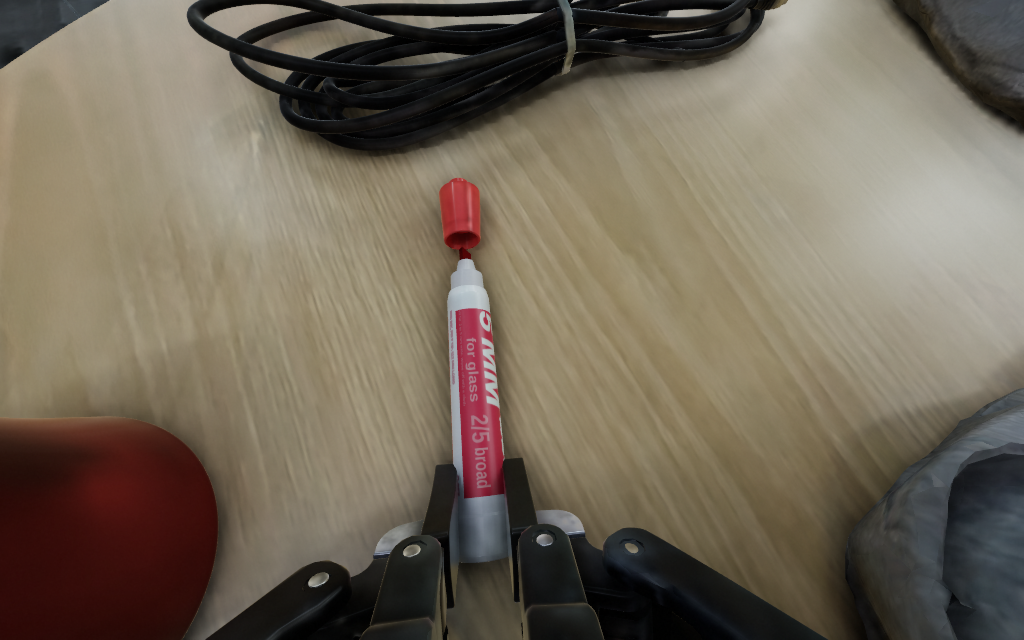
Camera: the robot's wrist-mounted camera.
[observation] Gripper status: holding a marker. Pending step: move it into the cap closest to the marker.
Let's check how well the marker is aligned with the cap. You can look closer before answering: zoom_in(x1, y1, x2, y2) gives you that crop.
zoom_in(400, 220, 510, 330)
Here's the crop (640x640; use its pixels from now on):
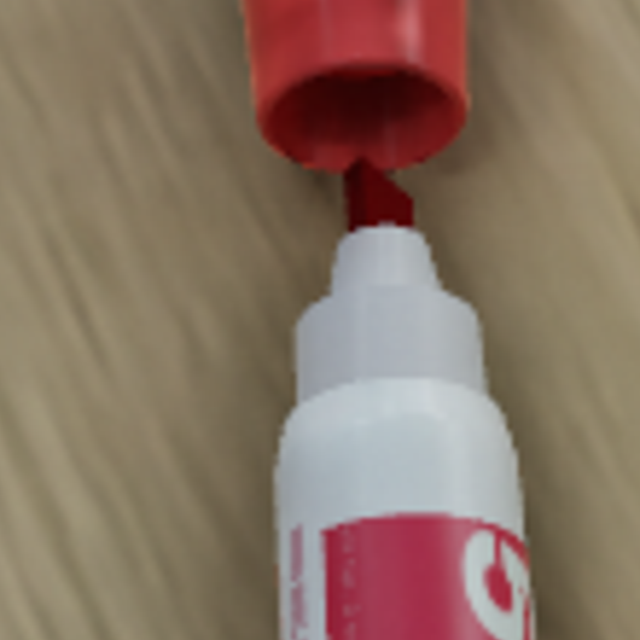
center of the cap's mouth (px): [362, 120]
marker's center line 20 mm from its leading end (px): [383, 417]
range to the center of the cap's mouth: 16.8 cm
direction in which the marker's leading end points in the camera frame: [-0.10, -0.92, 0.37]
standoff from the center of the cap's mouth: 2.5 mm
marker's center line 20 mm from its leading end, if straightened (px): [383, 419]
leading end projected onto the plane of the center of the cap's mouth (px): [365, 137]
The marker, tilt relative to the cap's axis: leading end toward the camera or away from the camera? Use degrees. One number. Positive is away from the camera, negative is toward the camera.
+0.9
